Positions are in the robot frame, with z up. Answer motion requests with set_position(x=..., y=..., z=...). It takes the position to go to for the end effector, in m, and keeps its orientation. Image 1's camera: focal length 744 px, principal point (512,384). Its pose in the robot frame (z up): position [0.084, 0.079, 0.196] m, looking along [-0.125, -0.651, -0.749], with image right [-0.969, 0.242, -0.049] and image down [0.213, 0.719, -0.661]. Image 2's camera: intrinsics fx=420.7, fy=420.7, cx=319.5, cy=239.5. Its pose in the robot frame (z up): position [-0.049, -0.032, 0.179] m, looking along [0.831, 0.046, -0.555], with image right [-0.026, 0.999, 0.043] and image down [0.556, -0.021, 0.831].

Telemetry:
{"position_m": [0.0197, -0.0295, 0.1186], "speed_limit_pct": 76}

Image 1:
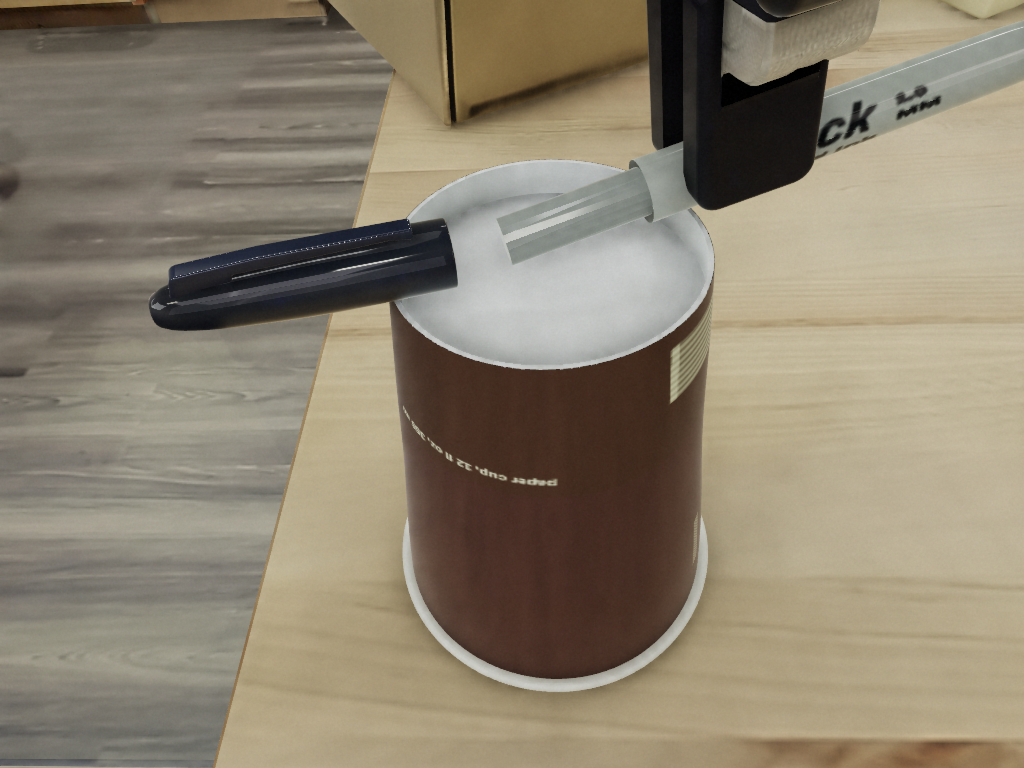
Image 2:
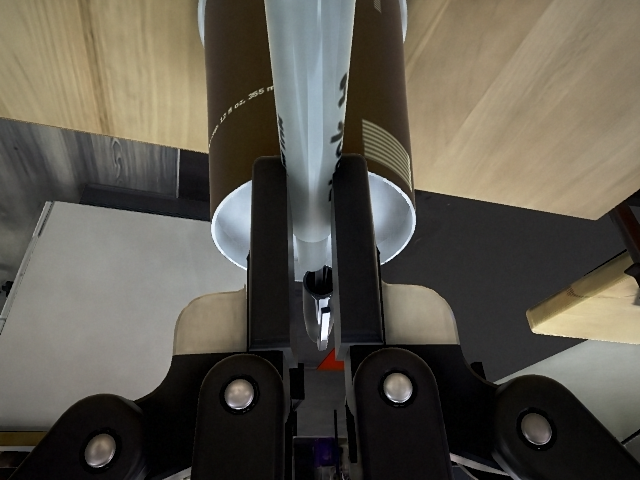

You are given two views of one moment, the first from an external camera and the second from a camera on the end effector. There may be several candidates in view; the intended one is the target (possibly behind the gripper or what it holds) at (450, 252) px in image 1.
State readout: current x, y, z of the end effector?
[0.0197, -0.0295, 0.1186]
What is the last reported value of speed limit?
76%
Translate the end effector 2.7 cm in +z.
set_position(x=0.0197, y=-0.0295, z=0.1456)
